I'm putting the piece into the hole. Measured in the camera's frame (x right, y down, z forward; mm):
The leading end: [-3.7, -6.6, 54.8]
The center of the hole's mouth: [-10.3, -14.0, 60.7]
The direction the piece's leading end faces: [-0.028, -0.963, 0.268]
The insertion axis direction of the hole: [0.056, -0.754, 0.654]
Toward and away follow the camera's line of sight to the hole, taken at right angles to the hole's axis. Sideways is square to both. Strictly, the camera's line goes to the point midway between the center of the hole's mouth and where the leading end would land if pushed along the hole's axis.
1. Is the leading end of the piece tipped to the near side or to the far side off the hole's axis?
Near side
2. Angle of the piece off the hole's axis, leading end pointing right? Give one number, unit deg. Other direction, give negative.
-11
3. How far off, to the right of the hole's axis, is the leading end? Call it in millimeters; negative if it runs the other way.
7
